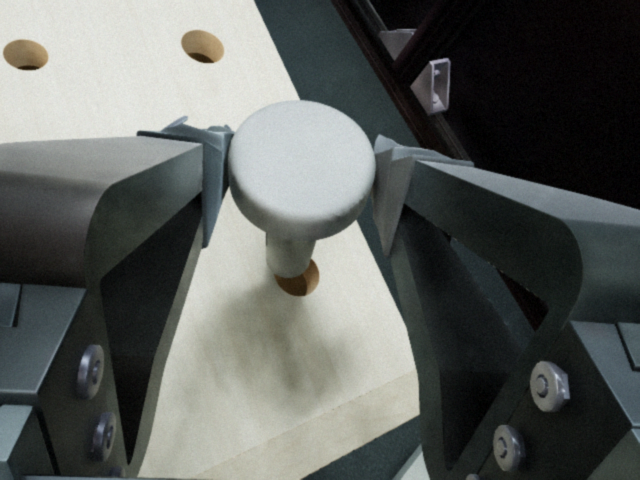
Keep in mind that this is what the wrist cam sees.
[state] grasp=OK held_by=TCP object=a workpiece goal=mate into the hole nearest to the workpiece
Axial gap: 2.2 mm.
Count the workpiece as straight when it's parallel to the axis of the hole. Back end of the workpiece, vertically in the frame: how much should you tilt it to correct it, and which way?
2°, down
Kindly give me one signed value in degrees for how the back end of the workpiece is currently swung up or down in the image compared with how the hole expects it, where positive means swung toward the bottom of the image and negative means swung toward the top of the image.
-2°
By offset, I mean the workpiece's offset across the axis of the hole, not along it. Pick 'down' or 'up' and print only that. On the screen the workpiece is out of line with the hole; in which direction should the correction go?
down
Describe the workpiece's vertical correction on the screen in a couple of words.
Move it down
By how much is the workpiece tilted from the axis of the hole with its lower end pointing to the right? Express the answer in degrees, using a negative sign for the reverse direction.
14
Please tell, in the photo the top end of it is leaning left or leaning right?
left
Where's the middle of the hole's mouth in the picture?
(297, 273)
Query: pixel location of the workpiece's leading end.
(287, 257)
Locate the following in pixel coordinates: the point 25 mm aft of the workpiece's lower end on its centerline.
(293, 219)
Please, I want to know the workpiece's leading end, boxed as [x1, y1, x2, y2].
[265, 238, 310, 278]
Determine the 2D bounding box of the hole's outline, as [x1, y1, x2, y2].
[274, 251, 319, 296]
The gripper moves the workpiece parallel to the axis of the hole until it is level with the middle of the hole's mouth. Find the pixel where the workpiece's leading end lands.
(285, 260)
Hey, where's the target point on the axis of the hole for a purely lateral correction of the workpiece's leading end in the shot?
(299, 271)
